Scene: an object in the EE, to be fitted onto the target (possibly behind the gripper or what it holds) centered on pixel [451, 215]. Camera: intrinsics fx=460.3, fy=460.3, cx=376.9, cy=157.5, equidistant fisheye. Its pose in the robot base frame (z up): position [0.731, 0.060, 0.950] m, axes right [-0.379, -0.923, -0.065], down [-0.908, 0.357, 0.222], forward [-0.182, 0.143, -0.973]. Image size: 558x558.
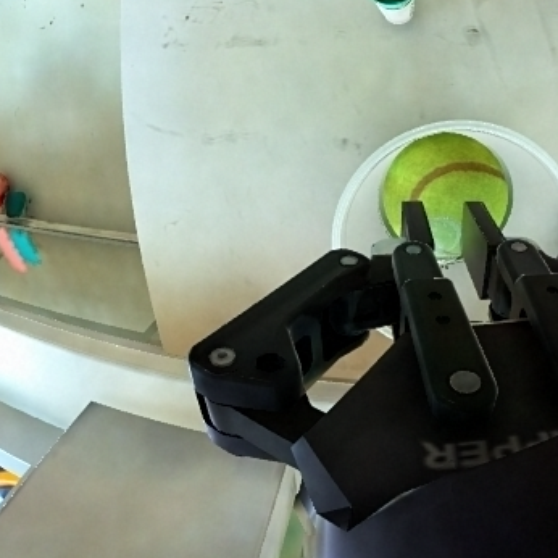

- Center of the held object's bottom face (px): (438, 237)
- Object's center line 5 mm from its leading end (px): (440, 243)
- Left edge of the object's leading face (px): (413, 243)
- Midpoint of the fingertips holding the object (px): (440, 224)
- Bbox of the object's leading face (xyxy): [413, 214, 463, 258]
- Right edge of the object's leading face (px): (463, 231)
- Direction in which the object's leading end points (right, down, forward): [-0.03, -0.33, 0.94]
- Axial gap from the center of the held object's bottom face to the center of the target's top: 28 mm
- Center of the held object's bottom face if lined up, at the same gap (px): (457, 240)
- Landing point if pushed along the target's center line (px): (434, 213)

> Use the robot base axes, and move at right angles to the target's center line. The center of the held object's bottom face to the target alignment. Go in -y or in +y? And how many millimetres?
6 mm -y

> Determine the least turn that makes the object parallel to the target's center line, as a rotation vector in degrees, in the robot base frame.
[-2, 8, 0]

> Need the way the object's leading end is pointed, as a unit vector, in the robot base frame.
[0.13, 0.04, -0.99]

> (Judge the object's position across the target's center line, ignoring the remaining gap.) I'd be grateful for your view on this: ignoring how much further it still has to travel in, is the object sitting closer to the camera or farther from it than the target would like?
closer

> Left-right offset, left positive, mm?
7 mm
